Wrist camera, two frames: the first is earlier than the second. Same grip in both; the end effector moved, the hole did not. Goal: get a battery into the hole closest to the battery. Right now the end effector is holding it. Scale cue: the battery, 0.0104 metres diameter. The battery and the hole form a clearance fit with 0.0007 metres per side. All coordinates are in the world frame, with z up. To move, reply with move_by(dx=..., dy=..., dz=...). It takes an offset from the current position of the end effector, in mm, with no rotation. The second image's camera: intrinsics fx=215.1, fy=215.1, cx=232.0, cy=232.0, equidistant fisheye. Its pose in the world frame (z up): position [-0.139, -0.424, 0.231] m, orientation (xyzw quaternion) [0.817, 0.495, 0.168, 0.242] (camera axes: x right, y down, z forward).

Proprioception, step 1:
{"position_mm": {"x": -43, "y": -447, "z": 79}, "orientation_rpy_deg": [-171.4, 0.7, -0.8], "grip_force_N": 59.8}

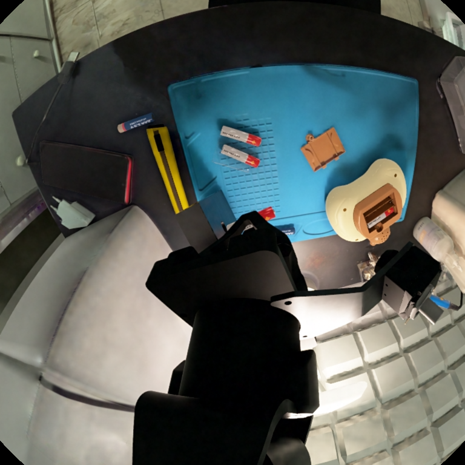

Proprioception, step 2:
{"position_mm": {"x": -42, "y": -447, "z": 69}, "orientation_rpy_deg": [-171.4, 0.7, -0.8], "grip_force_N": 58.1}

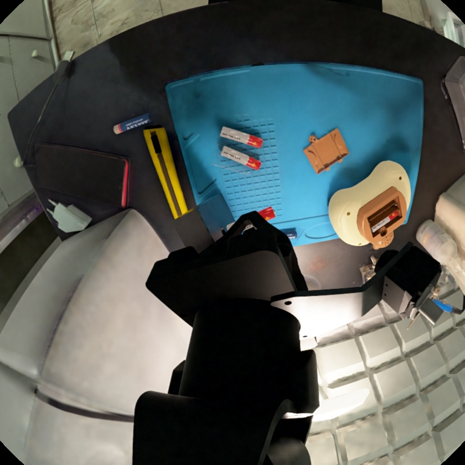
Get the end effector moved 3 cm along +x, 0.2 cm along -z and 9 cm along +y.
move_by(dx=30, dy=90, dz=-2)
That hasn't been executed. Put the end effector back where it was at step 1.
move_by(dx=-1, dy=0, dz=10)
